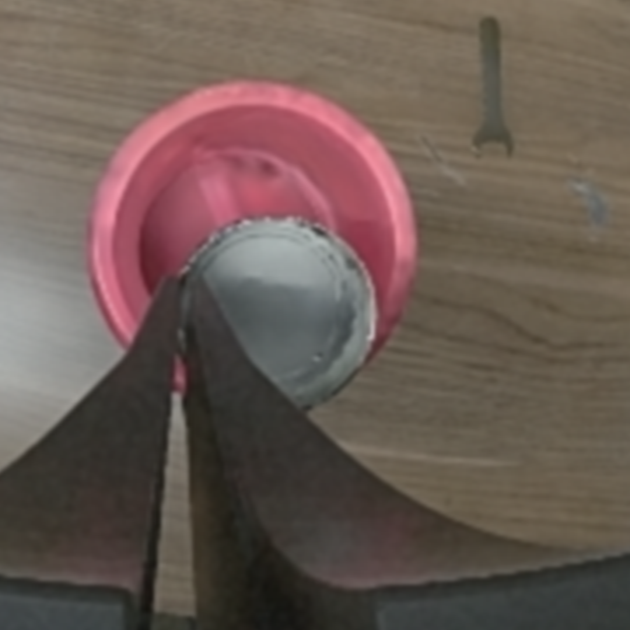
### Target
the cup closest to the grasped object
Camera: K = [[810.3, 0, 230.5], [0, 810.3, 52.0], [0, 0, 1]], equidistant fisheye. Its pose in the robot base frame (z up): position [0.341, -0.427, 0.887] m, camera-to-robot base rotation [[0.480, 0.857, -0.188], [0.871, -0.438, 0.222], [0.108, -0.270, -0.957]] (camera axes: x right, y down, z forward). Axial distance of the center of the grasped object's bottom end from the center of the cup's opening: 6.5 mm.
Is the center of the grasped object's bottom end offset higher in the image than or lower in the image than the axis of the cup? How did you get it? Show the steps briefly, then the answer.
Leading end at (265, 307), cup at (257, 244)
Gap along the axis ≈ 6.5 mm
Pushed straight in, it lands at (261, 305)
Its miss has a component of 61.4 px toward the bottom of the picture
Scale that way ≈ 4.76 px/mm
Offset = 61.4 / 4.76 = 12.9 mm
Answer: Lower
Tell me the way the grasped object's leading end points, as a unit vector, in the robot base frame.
[-0.09, 0.07, -0.99]
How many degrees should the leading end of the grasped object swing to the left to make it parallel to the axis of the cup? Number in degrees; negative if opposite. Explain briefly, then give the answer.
Leading end at (265, 307)
10 mm back along its center line: (272, 314)
If it were straight, that would be at (273, 309)
The difference has a component of 1.2 px to the left
At about 5.28 px/mm, that's 1.2 / 5.28 = 0.2 mm
Its rear end leans asin(0.2 / 10) = 1° that way, so its leading end points to the right
Answer: 1
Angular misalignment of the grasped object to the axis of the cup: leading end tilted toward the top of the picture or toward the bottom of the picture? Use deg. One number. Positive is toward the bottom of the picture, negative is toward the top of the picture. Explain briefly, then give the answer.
Leading end at (265, 307)
10 mm back along its center line: (272, 314)
If it were straight, that would be at (273, 309)
The difference has a component of 5.9 px toward the bottom of the picture
At about 5.25 px/mm, that's 5.9 / 5.25 = 1.1 mm
Its rear end leans asin(1.1 / 10) = 6° that way, so its leading end points toward the top of the picture
Answer: -6
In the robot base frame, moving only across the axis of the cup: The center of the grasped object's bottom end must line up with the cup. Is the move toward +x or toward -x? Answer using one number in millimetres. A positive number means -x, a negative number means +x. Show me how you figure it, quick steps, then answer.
Move to the right ≈ -0.6 mm, along [0.48, 0.88, 0.00]
Move toward the bottom of the picture ≈ -12.9 mm, along [0.88, -0.48, 0.00]
x: -0.6 × 0.48 + -12.9 × 0.88 = -11.6 mm
Answer: 11.6
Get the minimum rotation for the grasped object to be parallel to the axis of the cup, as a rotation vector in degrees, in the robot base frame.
[-4, -5, 0]
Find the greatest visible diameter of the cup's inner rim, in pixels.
283 px
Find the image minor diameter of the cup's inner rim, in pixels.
279 px
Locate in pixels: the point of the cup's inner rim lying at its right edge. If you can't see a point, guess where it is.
(396, 242)
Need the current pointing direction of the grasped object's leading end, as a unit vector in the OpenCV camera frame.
[-0.09, 0.16, 0.98]
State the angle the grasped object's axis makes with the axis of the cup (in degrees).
7°
